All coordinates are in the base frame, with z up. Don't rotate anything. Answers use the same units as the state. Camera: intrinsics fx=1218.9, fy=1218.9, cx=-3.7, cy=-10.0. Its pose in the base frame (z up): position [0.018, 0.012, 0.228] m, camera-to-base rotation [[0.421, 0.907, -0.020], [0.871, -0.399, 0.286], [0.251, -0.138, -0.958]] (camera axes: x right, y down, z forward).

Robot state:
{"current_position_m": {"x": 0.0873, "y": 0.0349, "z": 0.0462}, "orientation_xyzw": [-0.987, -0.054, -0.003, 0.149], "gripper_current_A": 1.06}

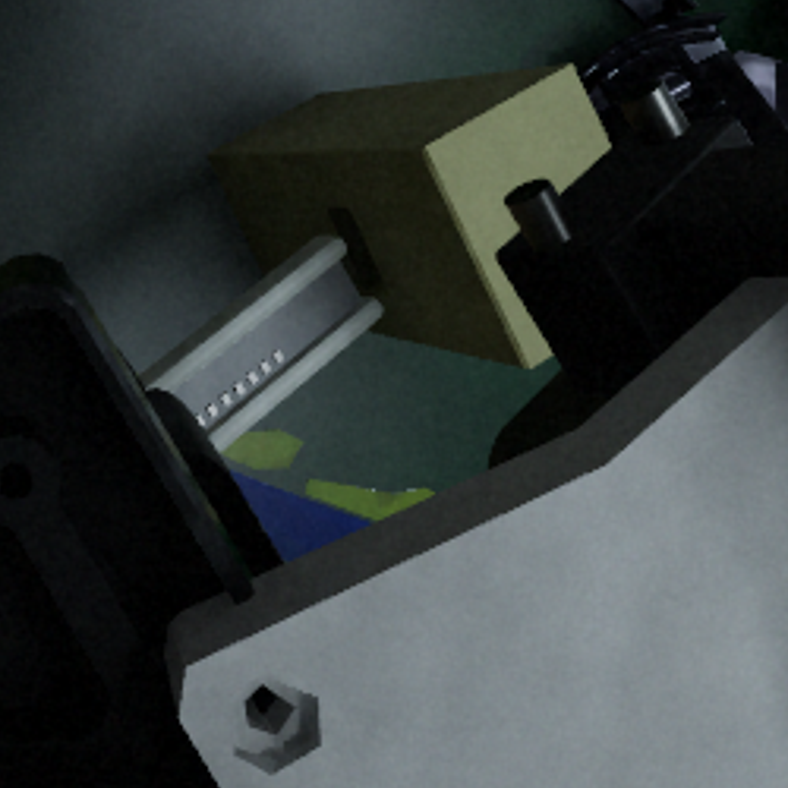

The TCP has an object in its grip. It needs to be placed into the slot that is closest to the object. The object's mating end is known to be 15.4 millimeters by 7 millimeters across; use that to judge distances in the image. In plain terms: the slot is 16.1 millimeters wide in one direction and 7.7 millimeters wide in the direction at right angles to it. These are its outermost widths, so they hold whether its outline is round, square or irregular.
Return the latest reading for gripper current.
1.06 A
